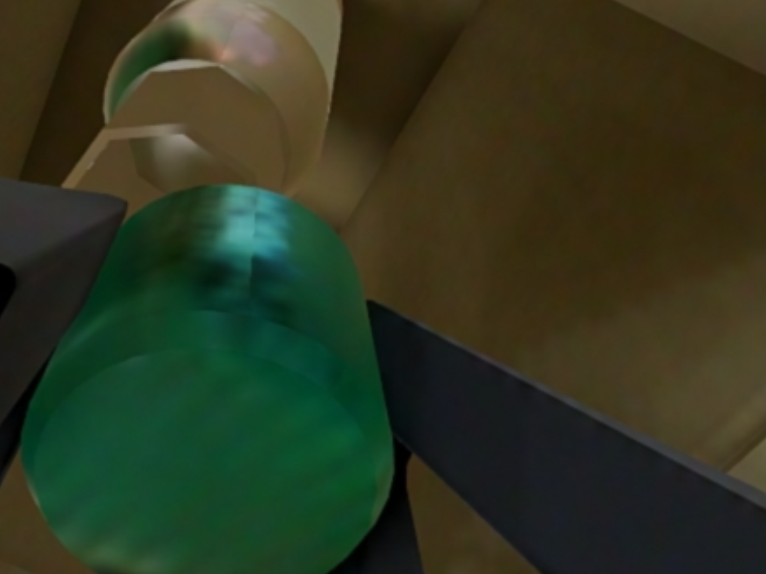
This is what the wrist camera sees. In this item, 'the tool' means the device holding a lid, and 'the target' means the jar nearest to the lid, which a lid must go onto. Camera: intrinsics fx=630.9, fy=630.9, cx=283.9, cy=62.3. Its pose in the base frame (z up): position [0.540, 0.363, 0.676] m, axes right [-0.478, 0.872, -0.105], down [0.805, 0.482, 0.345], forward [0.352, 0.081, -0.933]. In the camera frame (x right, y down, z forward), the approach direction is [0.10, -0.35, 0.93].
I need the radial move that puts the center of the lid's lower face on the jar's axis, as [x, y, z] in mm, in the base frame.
[-1.5, -11.5, 0.0]

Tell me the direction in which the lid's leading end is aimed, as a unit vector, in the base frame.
[0.11, -0.08, -0.99]

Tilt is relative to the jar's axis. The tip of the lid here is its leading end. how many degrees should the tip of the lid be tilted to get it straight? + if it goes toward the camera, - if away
+5.5°

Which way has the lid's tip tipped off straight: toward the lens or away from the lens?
Away from the lens, by 5.5°.

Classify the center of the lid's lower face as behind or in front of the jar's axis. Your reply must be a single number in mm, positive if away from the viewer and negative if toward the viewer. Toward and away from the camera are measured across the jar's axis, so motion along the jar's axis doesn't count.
3

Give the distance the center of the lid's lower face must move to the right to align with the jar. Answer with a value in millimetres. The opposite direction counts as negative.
-11

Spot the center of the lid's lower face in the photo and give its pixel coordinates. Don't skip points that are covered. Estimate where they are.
(229, 305)

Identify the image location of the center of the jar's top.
(164, 216)

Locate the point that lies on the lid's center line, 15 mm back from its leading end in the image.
(218, 411)

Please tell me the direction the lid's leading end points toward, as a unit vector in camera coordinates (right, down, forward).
[-0.02, -0.29, 0.96]

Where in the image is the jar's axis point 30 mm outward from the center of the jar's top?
(58, 429)

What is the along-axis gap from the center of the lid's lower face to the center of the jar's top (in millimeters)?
7

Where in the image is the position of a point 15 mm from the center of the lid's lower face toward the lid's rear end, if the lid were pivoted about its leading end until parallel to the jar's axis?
(199, 417)

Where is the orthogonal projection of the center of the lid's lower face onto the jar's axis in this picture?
(146, 251)

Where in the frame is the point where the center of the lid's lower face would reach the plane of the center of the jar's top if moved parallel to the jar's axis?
(239, 266)
